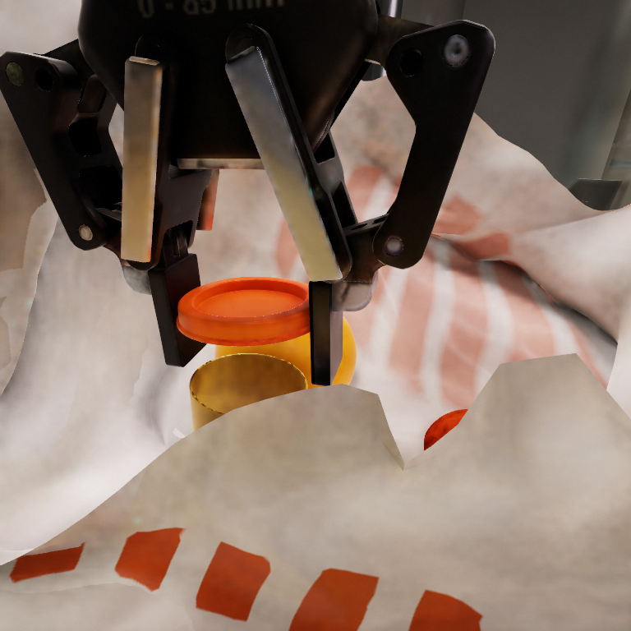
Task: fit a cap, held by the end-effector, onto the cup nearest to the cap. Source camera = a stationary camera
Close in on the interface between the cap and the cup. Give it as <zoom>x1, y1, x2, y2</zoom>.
<zoom>90, 200, 350, 460</zoom>
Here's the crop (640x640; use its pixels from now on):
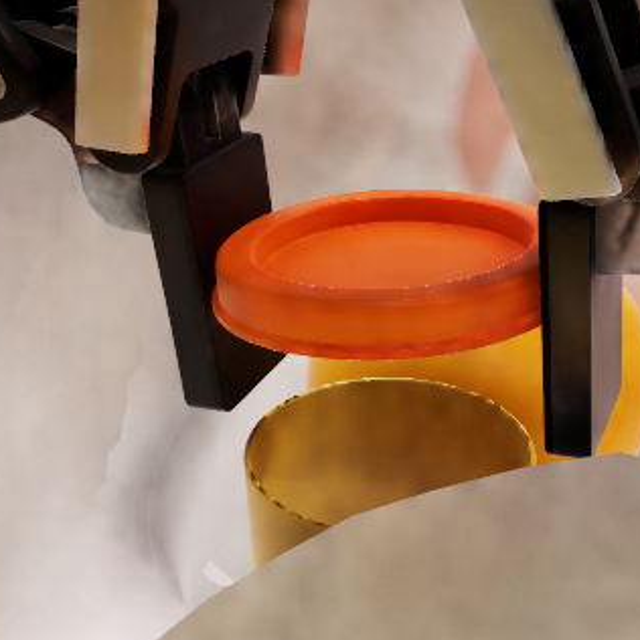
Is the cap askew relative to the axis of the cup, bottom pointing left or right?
Right
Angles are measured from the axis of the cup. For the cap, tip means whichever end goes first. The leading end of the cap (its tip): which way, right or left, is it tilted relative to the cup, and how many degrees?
Right, 6°
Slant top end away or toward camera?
toward
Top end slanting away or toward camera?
away
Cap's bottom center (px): (398, 286)
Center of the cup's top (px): (393, 446)
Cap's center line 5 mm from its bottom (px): (395, 254)
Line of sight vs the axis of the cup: 57°
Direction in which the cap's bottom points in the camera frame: [0.04, 0.93, 0.36]
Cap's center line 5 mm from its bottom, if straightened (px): (399, 255)
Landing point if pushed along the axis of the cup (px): (396, 449)
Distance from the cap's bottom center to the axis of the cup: 0.9 mm
